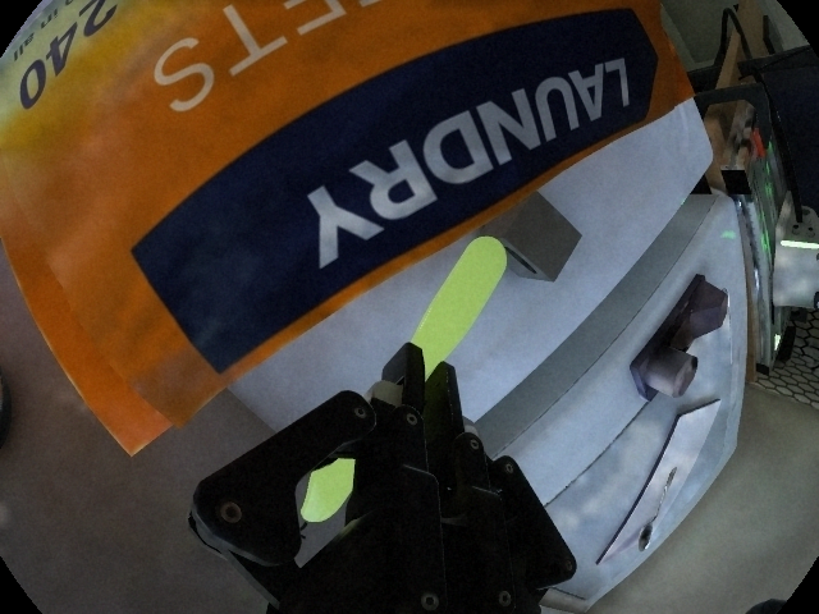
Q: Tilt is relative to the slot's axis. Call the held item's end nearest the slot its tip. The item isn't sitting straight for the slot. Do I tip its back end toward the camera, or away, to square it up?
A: Away
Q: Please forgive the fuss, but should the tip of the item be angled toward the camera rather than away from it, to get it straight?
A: Yes
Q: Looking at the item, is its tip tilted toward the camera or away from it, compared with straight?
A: away
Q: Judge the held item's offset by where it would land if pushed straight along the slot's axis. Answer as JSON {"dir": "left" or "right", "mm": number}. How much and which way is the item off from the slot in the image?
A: {"dir": "left", "mm": 14.9}
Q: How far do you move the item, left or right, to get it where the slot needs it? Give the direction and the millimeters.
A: 14.9 mm right
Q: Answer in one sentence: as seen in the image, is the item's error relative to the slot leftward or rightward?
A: Its error is leftward.
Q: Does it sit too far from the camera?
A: No.
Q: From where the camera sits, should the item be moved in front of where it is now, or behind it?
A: behind
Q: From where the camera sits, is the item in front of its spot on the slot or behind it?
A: in front
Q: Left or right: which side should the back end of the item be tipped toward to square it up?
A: Left
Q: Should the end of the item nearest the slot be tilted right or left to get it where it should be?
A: right
